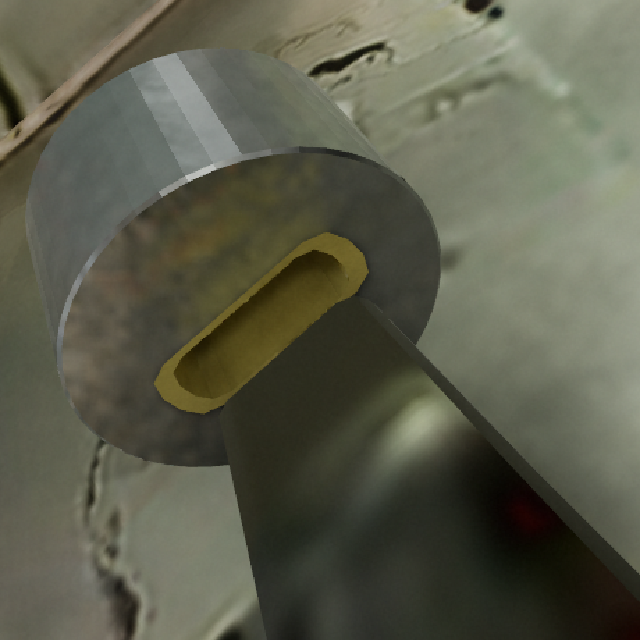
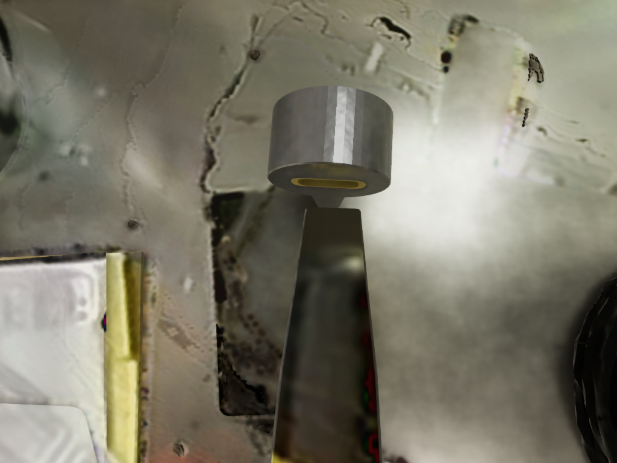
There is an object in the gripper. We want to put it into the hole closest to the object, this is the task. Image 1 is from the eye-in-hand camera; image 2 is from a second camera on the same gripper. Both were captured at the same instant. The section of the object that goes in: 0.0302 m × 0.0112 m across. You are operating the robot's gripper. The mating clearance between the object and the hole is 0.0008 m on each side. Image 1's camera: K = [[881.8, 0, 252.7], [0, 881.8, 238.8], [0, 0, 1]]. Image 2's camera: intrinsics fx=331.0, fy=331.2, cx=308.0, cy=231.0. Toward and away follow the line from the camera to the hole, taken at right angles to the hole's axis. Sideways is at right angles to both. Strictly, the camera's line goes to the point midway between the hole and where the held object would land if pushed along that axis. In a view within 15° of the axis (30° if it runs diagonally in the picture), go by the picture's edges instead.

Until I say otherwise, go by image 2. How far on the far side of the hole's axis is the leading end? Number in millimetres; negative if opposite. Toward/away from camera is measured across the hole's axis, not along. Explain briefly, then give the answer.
Image 2: leading end at (332, 211), hole at (328, 183)
Image 1: leading end at (303, 371), hole at (261, 327)
Let g be the gap along the axis, d the offset away from image 2's camera, and s the offset to the right in image 2
s ≈ 3.2 mm
In image 2 it looks 13.7 mm out along the axis: 0.96 g + 0.27 d = 13.7
In image 1 it looks 8.1 mm out along the axis: 0.71 g + 0.67 d - 0.21 s = 8.1
Solving: g = 15.1 mm, d = -2.9 mm
Answer: -2.9
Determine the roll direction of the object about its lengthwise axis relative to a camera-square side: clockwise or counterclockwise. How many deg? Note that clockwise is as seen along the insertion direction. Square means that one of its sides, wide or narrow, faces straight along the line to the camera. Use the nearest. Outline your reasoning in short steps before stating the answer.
Across its leading end, its midline runs from (305, 210) to (360, 212)
Square to the camera, that would run from (305, 210) to (360, 211)
So it's rolled about 1° clockwise
Answer: Clockwise, 1°
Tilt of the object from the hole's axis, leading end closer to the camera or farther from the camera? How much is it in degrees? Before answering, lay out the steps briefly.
If it were straight, the object would be seen about 79° from end-on
It's seen about 71° from end-on
Its back end leans 79 - 71 = 8° closer to the camera, so its leading end points farther from the camera
Answer: Farther, 8°
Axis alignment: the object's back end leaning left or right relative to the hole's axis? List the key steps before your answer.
Leading end at (332, 211)
50 mm back along its center line: (330, 313)
If it were straight, that would be at (326, 312)
The difference has a component of 3.2 px right
At about 2.12 px/mm, that's 3.2 / 2.12 = 1.5 mm
Its back end leans asin(1.5 / 50) = 2° that way, so its leading end points left
Answer: Right
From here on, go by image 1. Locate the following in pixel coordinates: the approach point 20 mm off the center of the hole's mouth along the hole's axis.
(310, 418)
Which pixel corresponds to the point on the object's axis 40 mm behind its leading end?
(423, 600)
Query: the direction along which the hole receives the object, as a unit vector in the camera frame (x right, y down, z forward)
[-0.33, -0.56, 0.76]
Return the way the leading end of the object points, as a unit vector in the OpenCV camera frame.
[-0.26, -0.45, 0.85]
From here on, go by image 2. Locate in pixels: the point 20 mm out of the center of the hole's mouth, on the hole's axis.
(325, 221)
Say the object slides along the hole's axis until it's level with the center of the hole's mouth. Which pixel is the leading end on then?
(334, 182)
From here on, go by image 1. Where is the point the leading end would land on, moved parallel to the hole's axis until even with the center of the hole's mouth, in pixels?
(267, 305)
